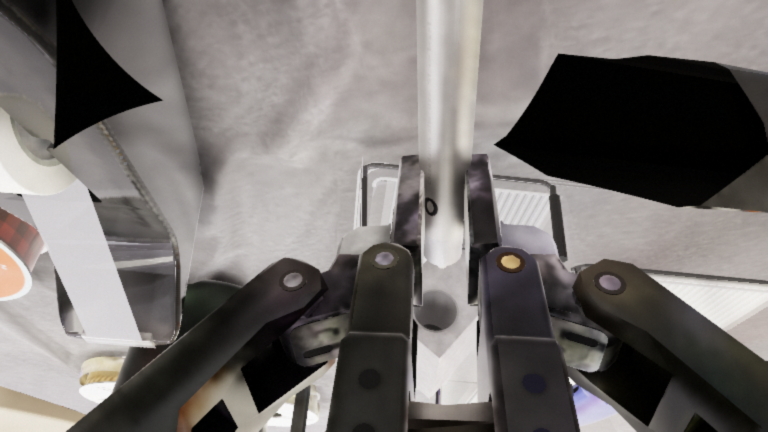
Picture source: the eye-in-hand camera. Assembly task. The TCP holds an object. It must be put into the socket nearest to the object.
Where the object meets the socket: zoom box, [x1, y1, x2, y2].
[290, 80, 540, 330]
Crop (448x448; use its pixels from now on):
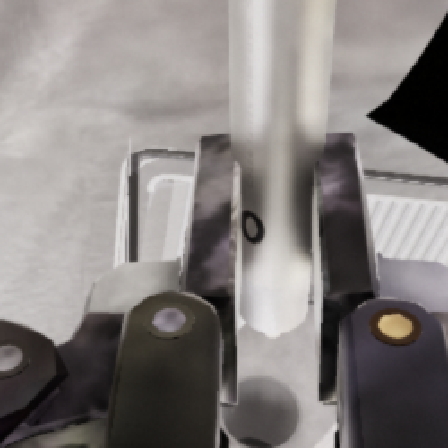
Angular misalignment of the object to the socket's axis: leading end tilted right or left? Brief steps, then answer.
Leading end at [272, 333]
50 mm back along its center line: [278, 125]
If it were straight, that would be at [304, 156]
The difference has a component of 31.3 px left
At about 7.04 px/mm, that's 31.3 / 7.04 = 4.4 mm
Its tail end leans asin(4.4 / 50) = 5° that way, so its leading end points right
=> Right
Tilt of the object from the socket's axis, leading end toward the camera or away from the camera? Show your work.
Leading end at [272, 333]
50 mm back along its center line: [278, 125]
If it were straight, that would be at [304, 156]
The difference has a component of 28.3 px away from the camera
At about 5.22 px/mm, that's 28.3 / 5.22 = 5.4 mm
Its tail end leans asin(5.4 / 50) = 6° that way, so its leading end points toward the camera
=> Toward
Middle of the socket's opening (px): [260, 412]
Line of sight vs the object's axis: 37 deg
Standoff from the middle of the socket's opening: 35.2 mm
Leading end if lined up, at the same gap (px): [275, 331]
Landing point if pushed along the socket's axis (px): [257, 415]
